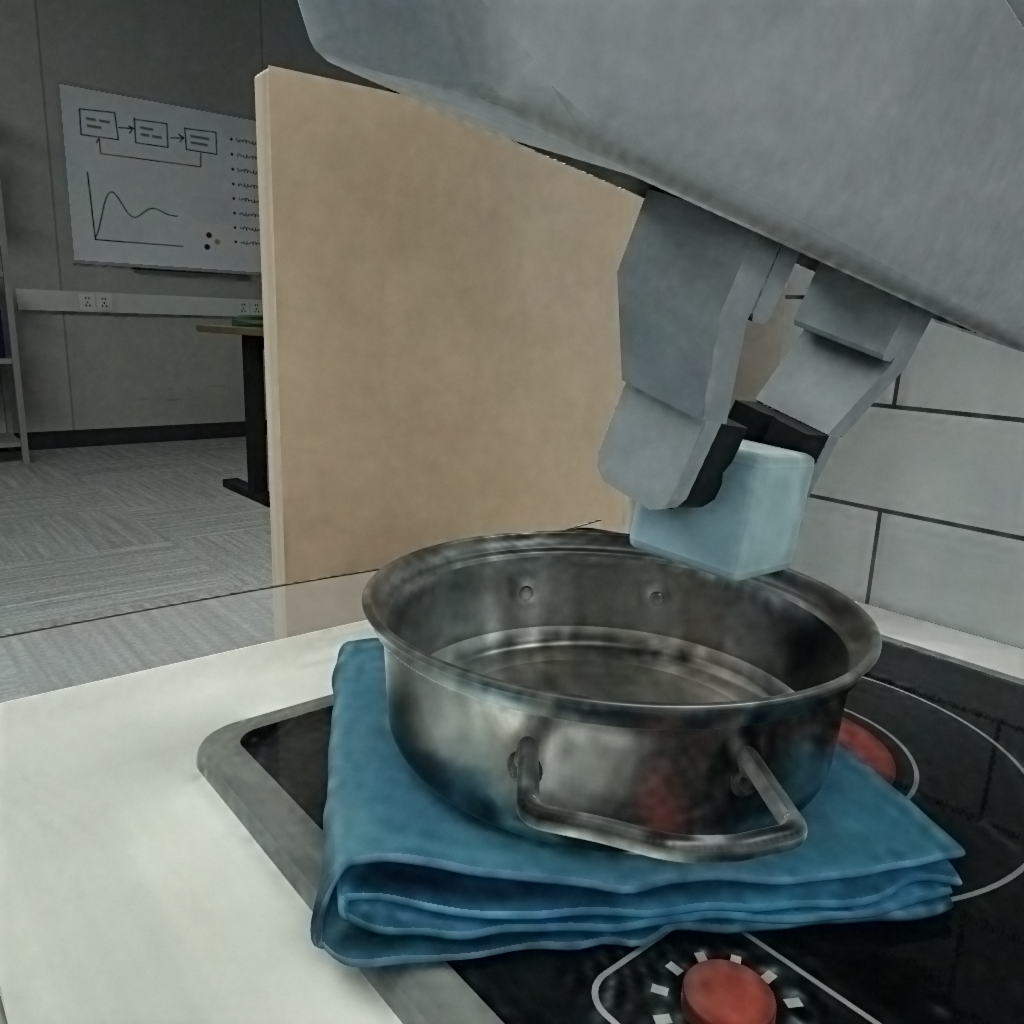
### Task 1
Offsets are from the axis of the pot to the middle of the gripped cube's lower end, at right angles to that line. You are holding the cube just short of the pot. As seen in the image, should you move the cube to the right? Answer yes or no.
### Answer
No
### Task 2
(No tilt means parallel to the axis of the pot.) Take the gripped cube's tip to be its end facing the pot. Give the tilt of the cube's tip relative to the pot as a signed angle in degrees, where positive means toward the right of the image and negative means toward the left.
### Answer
-7°
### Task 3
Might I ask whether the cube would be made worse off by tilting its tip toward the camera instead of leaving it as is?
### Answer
Yes
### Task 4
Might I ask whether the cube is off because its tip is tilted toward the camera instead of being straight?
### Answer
Yes
